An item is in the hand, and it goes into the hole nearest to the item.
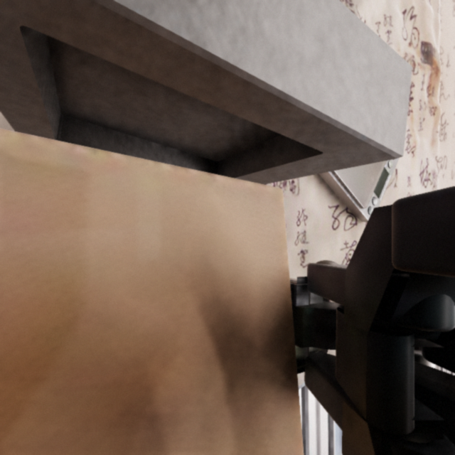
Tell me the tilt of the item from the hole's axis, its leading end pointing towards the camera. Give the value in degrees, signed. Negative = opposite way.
-11
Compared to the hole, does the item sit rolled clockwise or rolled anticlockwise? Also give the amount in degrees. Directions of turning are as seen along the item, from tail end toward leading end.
Clockwise, 1 degree
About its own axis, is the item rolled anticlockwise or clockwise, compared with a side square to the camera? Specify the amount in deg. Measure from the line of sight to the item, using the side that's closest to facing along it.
Clockwise, 11 degrees
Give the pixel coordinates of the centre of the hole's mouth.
(170, 147)
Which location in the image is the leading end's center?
(131, 203)
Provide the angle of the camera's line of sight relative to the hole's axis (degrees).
72 degrees
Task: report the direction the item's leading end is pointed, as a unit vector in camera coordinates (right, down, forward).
[-0.03, -0.98, 0.20]
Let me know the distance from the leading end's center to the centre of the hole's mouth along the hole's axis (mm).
18.4 mm
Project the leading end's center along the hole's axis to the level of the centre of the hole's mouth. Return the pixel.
(140, 139)
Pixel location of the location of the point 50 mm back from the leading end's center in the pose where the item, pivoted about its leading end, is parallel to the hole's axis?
(103, 385)
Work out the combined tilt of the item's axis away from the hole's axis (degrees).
13 degrees
